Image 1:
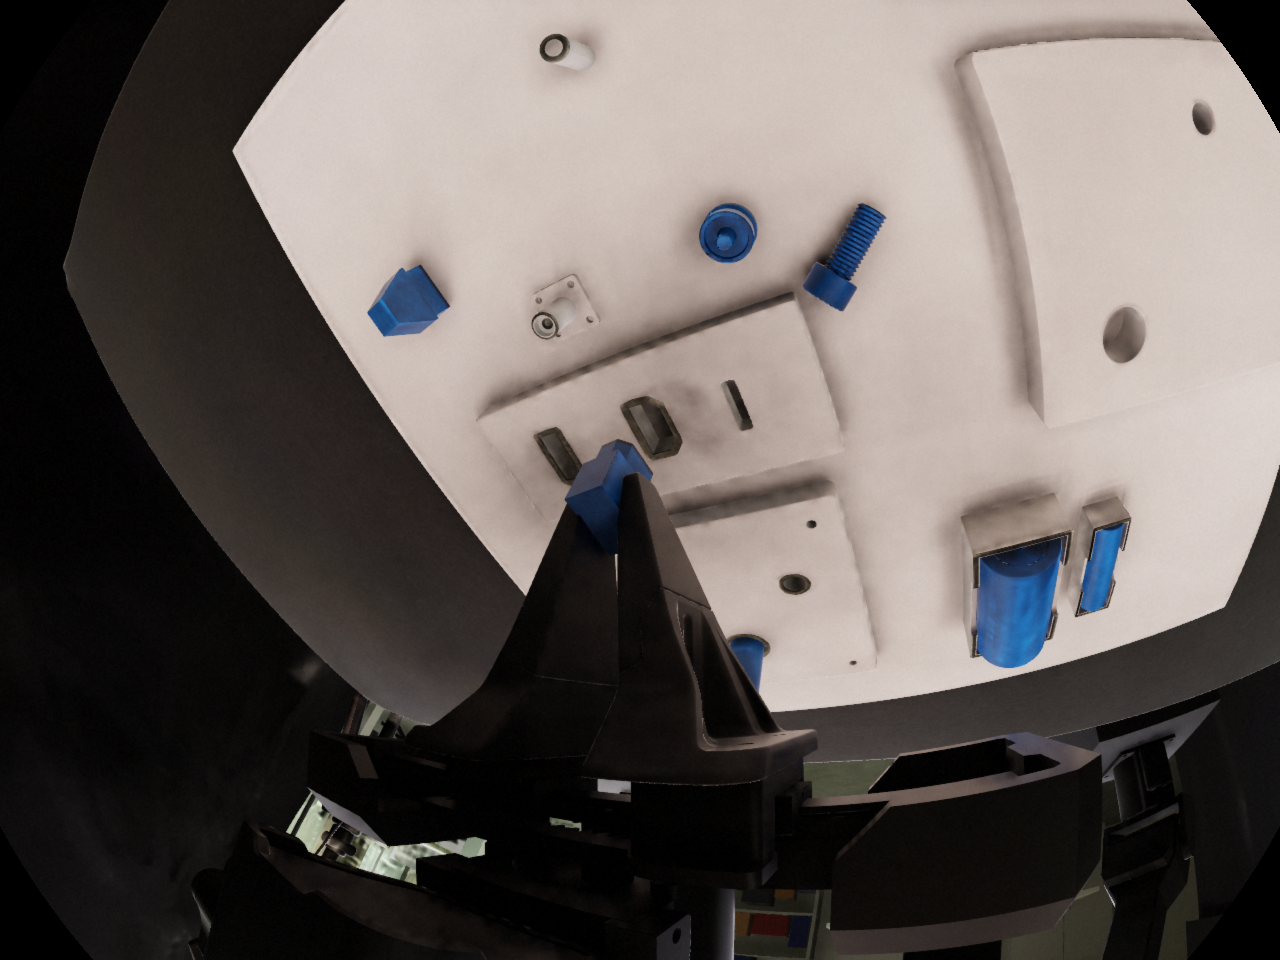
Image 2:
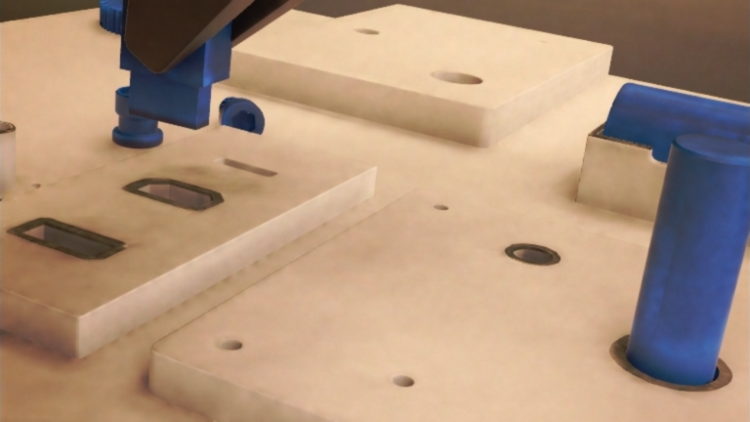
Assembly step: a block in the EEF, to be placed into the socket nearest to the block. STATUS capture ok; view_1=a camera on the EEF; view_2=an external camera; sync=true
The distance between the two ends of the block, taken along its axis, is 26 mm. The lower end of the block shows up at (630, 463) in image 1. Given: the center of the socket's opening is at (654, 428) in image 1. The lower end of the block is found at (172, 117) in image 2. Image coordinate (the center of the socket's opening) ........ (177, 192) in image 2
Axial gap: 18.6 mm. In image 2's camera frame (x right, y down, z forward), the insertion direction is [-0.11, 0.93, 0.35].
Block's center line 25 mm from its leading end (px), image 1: (606, 521)
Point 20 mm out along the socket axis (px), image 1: (638, 464)

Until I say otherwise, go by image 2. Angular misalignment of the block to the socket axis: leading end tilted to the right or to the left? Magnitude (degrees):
Left, 0.7°
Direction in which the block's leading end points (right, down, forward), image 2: [-0.12, 0.93, 0.34]
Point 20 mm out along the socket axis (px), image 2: (181, 110)
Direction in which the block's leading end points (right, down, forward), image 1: [0.23, -0.60, 0.76]
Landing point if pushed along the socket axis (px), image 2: (168, 195)
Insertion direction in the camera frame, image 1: [0.24, -0.60, 0.76]

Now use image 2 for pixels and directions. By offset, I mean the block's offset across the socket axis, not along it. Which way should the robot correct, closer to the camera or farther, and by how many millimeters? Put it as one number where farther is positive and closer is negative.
+2.1 mm

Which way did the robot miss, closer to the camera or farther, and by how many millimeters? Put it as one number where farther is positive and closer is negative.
-2.1 mm

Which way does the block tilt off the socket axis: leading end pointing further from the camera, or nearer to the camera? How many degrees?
Nearer, 0.2°
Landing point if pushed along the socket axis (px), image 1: (646, 429)
